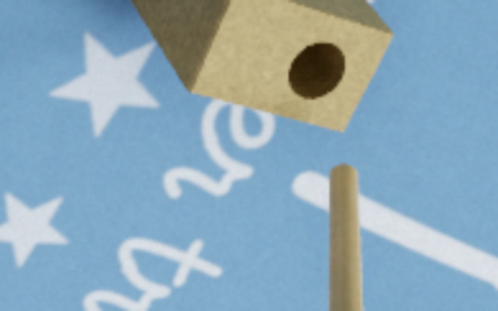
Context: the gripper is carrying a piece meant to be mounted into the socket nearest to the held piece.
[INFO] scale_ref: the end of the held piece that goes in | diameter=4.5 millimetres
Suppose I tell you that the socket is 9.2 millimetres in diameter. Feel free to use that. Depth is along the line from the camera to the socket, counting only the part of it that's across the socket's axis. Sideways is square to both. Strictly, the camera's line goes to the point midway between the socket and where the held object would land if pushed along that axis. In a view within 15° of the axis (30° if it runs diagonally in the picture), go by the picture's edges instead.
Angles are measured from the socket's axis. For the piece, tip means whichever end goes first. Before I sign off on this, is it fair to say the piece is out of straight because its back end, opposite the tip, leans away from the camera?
No

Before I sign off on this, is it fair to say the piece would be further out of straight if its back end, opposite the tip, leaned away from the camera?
No

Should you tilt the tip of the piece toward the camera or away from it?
toward

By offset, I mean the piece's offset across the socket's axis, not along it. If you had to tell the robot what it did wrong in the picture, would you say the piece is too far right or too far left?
I'd say it's too far left.

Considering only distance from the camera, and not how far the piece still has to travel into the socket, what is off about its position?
It is too far from the camera

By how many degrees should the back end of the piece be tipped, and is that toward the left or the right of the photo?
19°, toward the right.
